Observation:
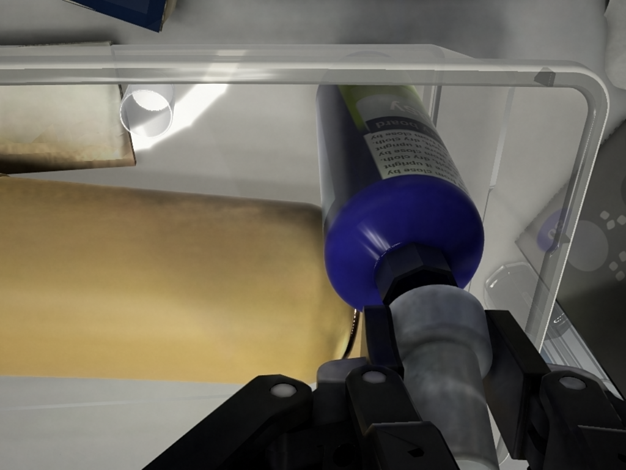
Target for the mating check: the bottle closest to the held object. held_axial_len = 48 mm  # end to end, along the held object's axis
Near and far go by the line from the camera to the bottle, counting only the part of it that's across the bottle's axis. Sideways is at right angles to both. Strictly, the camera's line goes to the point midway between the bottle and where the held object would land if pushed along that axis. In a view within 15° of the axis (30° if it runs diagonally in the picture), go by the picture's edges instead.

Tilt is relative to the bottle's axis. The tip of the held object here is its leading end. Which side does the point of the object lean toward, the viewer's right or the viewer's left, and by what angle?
The viewer's right, 8°
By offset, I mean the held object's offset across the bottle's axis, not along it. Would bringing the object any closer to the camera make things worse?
No
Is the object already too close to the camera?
No
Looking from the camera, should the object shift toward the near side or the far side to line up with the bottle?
Near side
